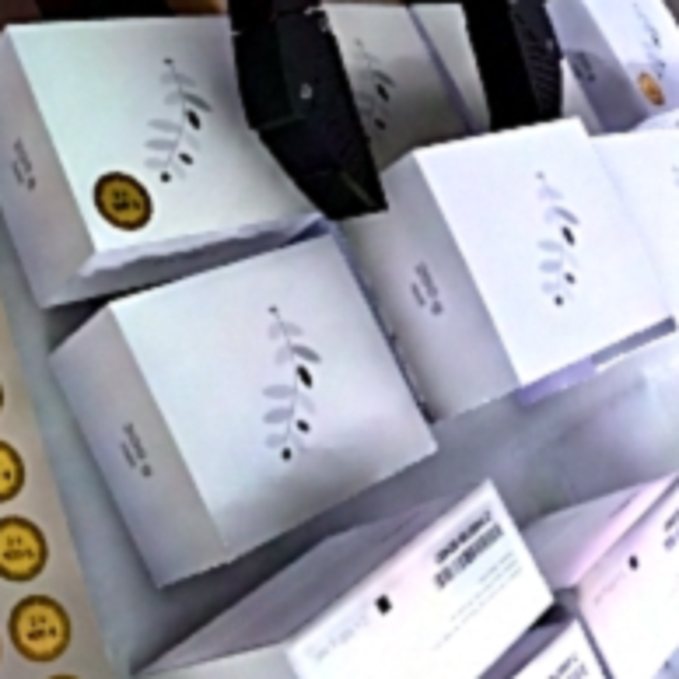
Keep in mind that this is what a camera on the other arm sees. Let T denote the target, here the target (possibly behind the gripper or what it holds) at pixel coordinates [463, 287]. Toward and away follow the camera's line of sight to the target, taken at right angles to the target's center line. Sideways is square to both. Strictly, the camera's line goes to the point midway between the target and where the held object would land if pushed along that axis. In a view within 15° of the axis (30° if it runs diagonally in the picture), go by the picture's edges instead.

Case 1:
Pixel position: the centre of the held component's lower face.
[473, 282]
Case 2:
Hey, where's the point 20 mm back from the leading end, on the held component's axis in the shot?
[507, 264]
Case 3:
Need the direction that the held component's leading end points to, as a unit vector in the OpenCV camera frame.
[-0.44, 0.23, 0.87]
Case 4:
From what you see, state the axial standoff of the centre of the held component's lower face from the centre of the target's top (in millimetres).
4.6 mm
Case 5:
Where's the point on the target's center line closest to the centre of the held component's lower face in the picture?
[471, 282]
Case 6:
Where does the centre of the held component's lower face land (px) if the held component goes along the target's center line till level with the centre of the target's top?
[465, 287]
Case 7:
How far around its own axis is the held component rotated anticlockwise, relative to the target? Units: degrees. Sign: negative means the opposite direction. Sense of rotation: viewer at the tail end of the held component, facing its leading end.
0.3
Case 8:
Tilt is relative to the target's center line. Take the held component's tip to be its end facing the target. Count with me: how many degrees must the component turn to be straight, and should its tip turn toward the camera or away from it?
3.5 degrees, toward the camera.
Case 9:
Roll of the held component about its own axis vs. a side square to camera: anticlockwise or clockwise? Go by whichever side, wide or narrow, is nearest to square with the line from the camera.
Clockwise
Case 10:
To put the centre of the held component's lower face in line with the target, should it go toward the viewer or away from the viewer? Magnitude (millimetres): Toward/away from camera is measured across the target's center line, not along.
Hard to tell from this view: probably between 6.0 mm toward and 4.0 mm away. A closer look or another angle would help.
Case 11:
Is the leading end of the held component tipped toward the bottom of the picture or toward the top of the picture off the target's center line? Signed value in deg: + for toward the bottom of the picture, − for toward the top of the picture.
-0.5
